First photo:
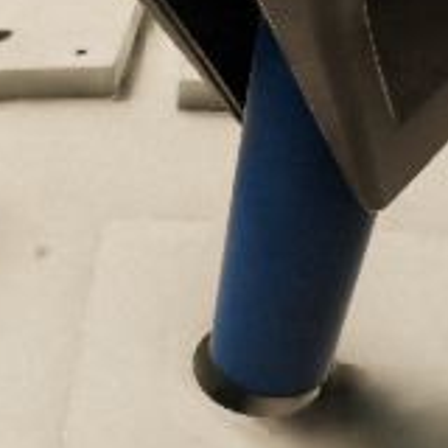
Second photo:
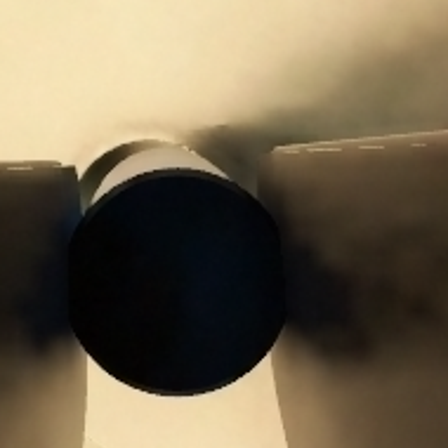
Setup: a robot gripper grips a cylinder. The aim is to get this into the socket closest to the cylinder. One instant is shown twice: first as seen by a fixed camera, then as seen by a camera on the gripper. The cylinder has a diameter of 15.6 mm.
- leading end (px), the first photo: (269, 356)
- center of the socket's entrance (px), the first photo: (259, 364)
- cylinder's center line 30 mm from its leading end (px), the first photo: (318, 142)
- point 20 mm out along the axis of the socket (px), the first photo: (274, 243)
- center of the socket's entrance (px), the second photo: (149, 219)
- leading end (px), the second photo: (164, 221)
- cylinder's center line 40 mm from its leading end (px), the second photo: (174, 267)
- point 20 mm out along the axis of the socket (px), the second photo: (155, 259)
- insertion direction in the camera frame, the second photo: [-0.01, -0.12, 0.99]
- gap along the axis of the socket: 2.7 mm
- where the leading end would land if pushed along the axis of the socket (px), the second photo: (164, 216)
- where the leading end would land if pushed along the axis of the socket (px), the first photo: (267, 370)
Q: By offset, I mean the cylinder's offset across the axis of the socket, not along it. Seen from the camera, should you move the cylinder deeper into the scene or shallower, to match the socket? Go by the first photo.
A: Deeper
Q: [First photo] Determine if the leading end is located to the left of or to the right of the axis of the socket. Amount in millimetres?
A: right, 1.2 mm
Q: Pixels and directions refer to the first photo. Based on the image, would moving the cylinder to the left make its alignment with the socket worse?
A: No
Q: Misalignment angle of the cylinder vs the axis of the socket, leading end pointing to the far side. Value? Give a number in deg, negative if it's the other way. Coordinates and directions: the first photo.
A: -5
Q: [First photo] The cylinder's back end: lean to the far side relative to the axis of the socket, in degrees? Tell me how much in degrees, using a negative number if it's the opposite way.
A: 5
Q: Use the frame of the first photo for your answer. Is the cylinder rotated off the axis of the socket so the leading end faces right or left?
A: left
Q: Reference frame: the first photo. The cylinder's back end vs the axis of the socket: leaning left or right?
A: right
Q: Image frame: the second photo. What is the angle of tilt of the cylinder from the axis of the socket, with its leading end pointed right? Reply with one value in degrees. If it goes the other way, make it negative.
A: 1
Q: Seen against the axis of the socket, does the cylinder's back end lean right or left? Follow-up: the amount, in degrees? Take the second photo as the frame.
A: left, 1°
